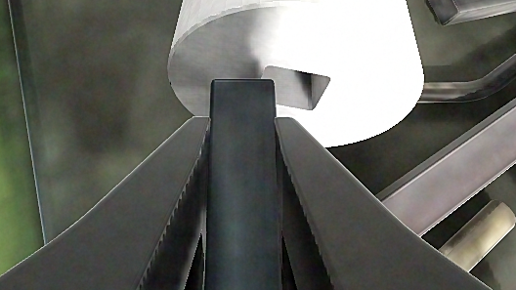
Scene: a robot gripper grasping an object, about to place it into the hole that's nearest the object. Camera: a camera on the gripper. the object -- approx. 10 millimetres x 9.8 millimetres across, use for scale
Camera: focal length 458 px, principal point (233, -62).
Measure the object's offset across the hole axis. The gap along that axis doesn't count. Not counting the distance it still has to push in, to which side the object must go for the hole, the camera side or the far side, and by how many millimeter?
To the far side, 5 mm.
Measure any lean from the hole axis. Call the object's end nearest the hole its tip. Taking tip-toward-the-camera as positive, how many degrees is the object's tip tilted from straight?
13 degrees
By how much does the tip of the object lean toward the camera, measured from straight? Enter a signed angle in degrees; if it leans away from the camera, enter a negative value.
13°
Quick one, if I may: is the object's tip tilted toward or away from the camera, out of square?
Toward
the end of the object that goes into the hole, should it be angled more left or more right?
right
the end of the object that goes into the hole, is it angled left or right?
left
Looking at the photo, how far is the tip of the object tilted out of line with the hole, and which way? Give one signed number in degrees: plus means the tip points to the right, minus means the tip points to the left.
-5°
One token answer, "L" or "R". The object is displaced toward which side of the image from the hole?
L
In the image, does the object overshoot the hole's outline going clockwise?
No.
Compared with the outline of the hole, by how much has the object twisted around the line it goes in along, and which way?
Anticlockwise, 10°.
